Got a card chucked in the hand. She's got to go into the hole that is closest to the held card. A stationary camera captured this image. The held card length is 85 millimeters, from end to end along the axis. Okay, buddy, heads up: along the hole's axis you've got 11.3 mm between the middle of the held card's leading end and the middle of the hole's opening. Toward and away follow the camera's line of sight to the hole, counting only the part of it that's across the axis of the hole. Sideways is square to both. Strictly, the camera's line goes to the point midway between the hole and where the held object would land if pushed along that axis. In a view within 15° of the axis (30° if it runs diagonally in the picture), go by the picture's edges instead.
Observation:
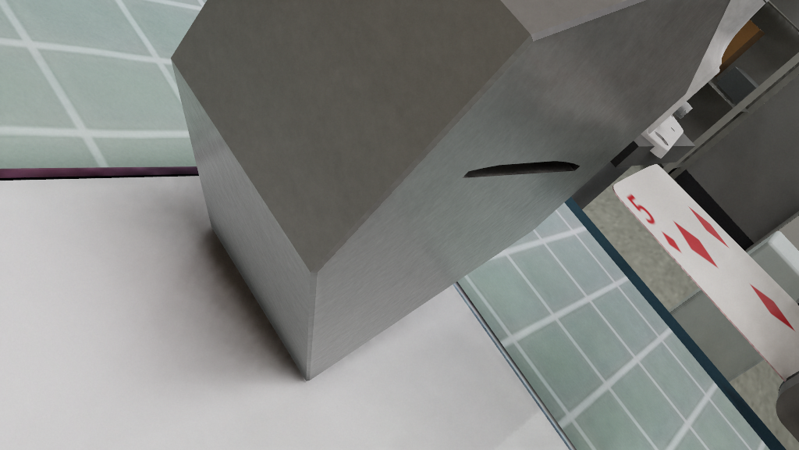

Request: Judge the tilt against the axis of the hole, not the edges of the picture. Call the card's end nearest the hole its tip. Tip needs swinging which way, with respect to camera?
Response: Away from the camera.
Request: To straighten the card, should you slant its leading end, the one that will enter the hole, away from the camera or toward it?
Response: away
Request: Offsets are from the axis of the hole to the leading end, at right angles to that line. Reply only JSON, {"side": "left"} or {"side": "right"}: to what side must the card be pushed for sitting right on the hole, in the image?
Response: {"side": "left"}
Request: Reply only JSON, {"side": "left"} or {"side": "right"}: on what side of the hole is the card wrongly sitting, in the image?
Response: {"side": "right"}
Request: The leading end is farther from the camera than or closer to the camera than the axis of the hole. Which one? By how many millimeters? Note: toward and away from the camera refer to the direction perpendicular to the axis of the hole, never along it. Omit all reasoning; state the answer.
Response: 23.3 mm farther
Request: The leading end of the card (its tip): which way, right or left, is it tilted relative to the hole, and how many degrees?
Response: Left, 3°
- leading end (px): (638, 172)
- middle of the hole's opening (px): (533, 167)
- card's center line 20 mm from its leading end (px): (698, 234)
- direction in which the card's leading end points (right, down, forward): [-0.63, -0.75, 0.22]
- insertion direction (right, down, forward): [-0.56, -0.77, 0.31]
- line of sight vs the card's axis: 86°
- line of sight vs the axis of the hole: 75°
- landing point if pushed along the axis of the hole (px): (608, 137)
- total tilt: 7°
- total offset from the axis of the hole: 29.1 mm
